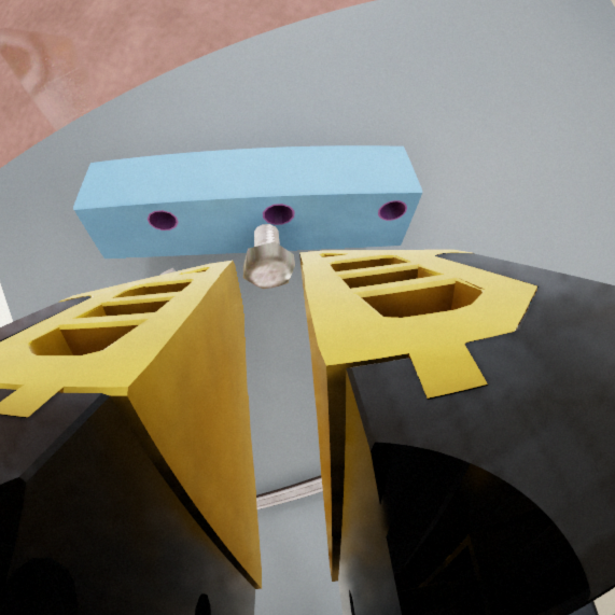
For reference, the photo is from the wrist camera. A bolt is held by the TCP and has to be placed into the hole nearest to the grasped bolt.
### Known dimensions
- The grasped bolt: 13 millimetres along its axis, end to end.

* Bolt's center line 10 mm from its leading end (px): [268, 264]
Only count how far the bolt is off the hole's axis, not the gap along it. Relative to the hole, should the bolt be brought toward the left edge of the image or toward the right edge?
It should be brought toward the right edge.
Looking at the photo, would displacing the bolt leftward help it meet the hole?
No
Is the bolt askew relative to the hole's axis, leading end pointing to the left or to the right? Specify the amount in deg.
Left, 1 deg
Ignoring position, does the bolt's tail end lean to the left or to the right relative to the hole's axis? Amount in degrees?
Right, 1 deg
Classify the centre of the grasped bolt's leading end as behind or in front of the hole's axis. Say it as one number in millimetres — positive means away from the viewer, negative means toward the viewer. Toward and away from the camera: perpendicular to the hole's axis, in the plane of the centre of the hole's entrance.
3.6
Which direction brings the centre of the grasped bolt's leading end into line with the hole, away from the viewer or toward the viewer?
Toward
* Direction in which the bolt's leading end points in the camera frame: [-0.05, -0.69, 0.72]
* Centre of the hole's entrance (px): [278, 214]
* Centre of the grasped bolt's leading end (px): [266, 233]
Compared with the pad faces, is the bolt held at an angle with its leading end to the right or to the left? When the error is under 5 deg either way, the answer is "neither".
neither
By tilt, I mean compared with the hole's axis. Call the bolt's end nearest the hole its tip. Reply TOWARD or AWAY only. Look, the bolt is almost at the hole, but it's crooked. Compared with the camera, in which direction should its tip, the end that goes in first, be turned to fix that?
TOWARD
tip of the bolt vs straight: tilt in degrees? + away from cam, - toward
+10°
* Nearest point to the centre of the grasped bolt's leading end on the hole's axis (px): [279, 223]
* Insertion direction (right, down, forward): [-0.04, -0.81, 0.58]
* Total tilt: 10 deg
